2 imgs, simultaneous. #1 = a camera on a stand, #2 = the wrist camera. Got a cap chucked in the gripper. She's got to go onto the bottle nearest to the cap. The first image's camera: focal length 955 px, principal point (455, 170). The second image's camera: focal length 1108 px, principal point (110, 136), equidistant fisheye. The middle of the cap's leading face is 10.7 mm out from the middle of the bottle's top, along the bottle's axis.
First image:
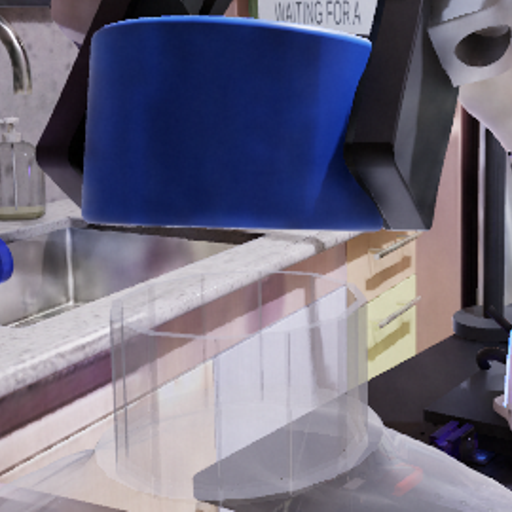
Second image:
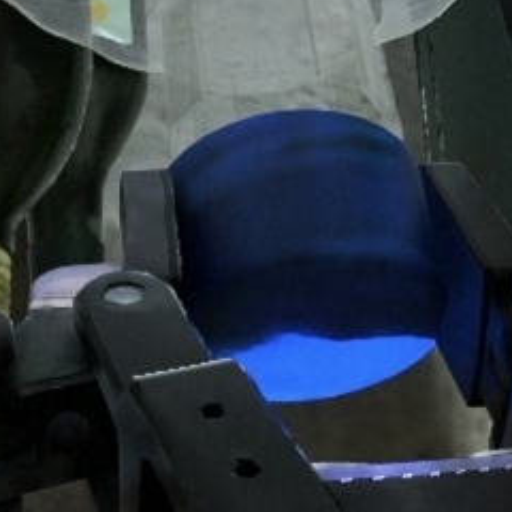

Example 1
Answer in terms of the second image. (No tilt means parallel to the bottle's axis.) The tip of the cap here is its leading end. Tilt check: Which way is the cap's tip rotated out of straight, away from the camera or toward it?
The tip is rotated 11.5° away from the camera.
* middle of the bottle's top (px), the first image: (240, 300)
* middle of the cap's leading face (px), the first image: (237, 227)
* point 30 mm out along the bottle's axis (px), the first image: (235, 92)
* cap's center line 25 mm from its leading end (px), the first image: (244, 54)
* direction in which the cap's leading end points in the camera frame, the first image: [-0.03, 1.00, -0.06]
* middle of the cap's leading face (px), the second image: (287, 194)
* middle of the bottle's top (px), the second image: (279, 134)
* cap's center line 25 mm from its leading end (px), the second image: (306, 330)
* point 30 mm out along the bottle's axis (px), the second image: (303, 308)
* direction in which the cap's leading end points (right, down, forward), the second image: [-0.02, -0.76, 0.65]
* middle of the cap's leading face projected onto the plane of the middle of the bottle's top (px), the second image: (278, 135)
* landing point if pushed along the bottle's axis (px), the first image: (239, 300)
